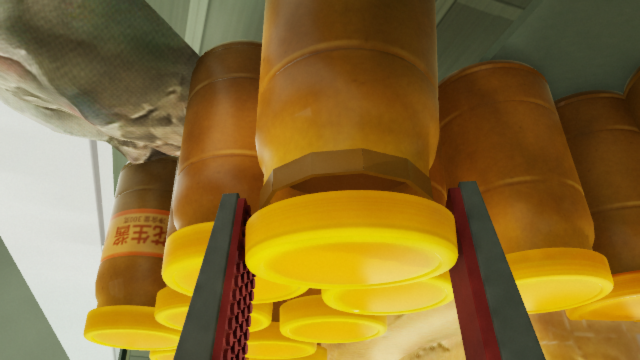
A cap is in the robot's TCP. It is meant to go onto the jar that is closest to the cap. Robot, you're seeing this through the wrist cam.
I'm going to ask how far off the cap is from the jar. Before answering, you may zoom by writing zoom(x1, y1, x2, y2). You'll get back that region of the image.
zoom(230, 40, 530, 340)
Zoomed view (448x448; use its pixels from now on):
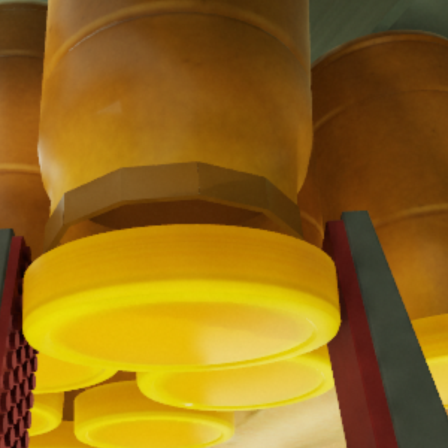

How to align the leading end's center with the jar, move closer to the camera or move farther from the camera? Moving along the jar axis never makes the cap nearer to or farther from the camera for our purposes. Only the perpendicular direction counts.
Farther

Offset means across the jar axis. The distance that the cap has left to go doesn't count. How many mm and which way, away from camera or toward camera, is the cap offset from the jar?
4 mm toward the camera.

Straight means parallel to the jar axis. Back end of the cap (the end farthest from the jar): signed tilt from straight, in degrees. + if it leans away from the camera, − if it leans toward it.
6°

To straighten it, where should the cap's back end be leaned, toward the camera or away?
It should be leaned toward the camera.

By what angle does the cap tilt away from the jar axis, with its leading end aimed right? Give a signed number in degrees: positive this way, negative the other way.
0
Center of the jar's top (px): (173, 262)
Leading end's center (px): (178, 285)
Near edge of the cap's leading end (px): (176, 224)
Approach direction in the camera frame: [0.00, -0.86, 0.51]
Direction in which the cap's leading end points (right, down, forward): [-0.01, -0.91, 0.42]
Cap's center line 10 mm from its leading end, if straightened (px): (180, 334)
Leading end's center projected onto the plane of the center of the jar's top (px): (176, 253)
